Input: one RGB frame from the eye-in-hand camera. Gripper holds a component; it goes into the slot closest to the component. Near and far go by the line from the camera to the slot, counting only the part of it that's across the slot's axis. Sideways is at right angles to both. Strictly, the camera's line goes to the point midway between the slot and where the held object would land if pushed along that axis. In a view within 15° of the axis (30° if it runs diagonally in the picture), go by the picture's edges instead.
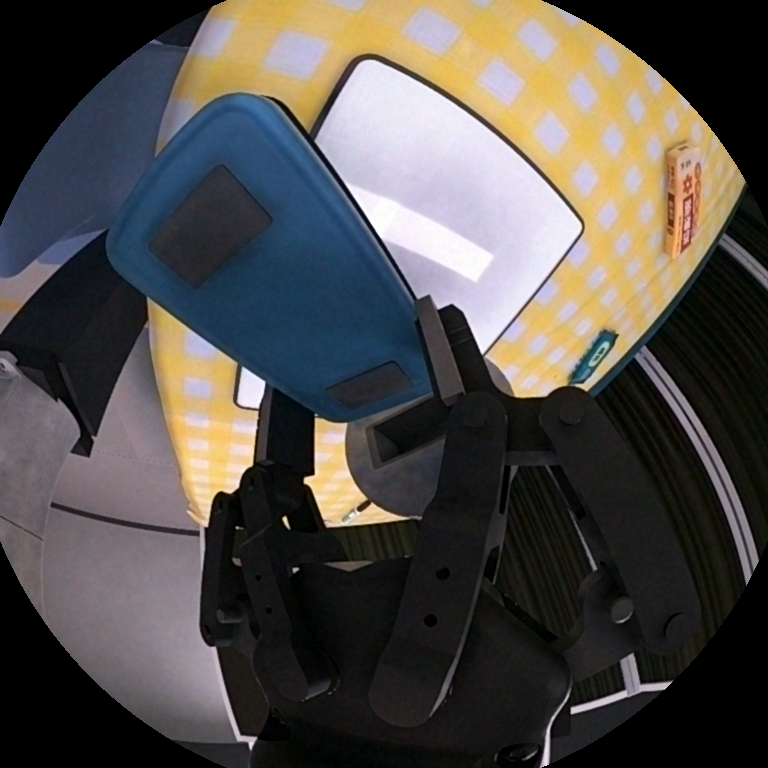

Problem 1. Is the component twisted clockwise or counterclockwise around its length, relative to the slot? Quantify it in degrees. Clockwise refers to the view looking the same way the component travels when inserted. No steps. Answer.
8 degrees clockwise
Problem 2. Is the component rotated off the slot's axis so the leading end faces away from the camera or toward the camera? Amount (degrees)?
1 degree away
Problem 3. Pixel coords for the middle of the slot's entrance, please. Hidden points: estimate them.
(422, 422)
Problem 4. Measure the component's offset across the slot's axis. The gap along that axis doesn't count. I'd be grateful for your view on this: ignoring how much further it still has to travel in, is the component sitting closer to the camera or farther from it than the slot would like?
farther
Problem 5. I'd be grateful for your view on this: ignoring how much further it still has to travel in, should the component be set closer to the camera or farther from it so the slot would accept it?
closer
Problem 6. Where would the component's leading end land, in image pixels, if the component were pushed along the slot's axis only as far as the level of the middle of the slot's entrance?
(419, 418)
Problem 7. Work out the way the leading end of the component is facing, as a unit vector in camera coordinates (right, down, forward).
[0.46, 0.46, 0.76]
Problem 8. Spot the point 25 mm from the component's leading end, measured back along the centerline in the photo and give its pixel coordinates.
(358, 355)
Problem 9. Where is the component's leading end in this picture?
(389, 386)
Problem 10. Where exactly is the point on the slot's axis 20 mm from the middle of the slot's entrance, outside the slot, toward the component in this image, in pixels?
(407, 406)
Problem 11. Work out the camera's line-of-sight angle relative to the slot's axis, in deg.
31
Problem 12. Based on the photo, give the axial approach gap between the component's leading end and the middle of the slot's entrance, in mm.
34.8
